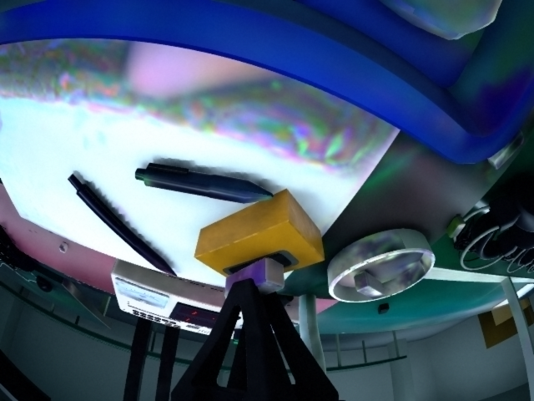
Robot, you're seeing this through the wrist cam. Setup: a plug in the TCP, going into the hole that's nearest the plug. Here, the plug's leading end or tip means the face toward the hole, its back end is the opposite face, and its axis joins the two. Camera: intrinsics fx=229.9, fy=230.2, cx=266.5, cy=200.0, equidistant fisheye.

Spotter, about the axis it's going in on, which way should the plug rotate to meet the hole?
Clockwise
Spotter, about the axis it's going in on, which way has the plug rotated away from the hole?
Counterclockwise
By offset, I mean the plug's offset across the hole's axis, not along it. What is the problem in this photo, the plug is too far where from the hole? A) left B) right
A
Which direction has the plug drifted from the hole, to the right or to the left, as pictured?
It has drifted to the left.
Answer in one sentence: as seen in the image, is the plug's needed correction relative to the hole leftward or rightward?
Its needed correction is rightward.
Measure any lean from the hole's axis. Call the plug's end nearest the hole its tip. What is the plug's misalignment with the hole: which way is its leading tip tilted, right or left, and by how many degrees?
Left, 2.8 degrees
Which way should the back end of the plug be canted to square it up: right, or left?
It should be canted left.
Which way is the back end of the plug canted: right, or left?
It's canted right.
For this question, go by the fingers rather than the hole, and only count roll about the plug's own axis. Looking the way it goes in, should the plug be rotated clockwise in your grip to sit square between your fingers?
Yes
